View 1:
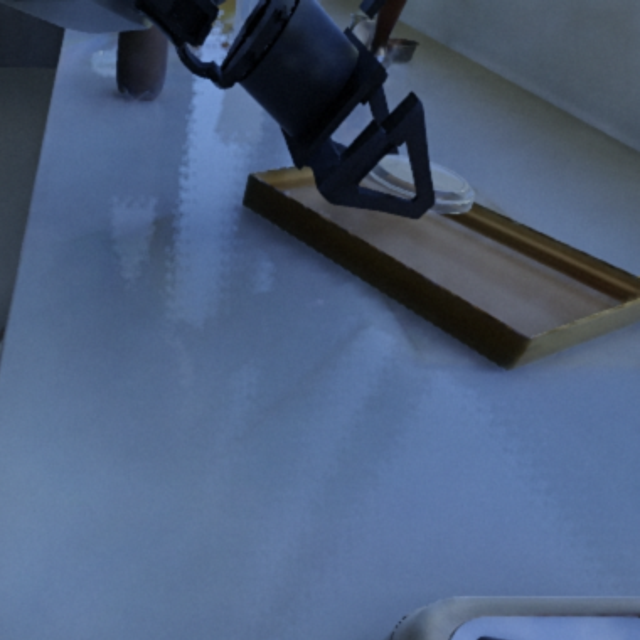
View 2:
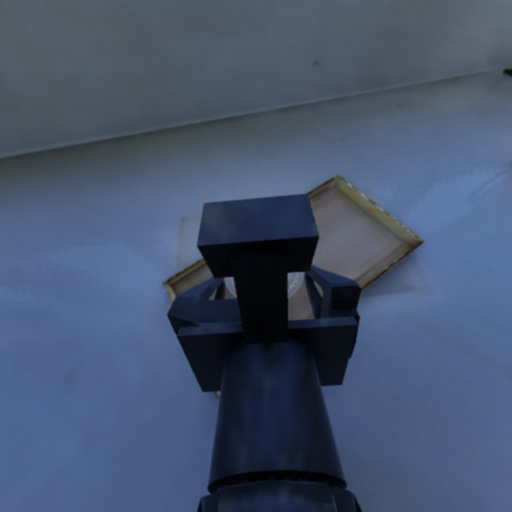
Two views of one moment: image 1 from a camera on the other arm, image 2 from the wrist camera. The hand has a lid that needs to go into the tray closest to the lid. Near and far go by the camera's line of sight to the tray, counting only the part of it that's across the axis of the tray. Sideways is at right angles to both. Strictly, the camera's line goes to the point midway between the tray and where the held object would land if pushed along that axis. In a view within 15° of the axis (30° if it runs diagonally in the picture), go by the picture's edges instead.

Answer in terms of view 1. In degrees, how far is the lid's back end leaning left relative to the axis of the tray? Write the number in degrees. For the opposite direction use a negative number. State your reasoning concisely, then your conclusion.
Leading end at (414, 188)
10 mm back along its center line: (421, 173)
If it were straight, that would be at (420, 173)
The difference has a component of 1.4 px right
At about 1.39 px/mm, that's 1.4 / 1.39 = 1.0 mm
Its back end leans asin(1.0 / 10) = 6° that way, so its leading end points left
So: -6

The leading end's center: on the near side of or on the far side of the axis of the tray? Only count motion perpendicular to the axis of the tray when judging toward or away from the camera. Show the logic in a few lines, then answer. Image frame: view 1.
View 1: leading end at (414, 188), tray at (429, 226)
View 2: leading end at (263, 267), tray at (292, 262)
Let g be the gap along the axis, d the offset away from view 1's camera, and s the offset to the right in view 1
s ≈ -21.7 mm
In view 1 it looks 21.4 mm out along the axis: 0.95 g + 0.32 d + 0.01 s = 21.4
In view 2 it looks -29.8 mm across the axis (right is positive): -0.99 d + 0.11 s = -29.8
Solving: g = 13.4 mm, d = 27.7 mm
So: far side

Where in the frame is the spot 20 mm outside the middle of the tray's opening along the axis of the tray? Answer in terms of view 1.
(443, 196)

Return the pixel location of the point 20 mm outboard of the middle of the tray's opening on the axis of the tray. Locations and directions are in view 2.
(293, 254)

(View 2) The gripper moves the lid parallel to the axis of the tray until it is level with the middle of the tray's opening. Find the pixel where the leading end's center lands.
(263, 271)

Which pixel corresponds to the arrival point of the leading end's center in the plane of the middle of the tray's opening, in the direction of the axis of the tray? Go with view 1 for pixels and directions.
(405, 207)

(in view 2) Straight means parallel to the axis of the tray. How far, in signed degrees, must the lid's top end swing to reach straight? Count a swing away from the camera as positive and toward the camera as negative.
-6°

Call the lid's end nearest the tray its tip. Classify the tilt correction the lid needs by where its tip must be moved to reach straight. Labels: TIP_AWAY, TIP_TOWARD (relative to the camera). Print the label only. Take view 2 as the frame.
TIP_AWAY

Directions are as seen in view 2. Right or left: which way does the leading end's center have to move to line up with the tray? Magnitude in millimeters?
32.5 mm right
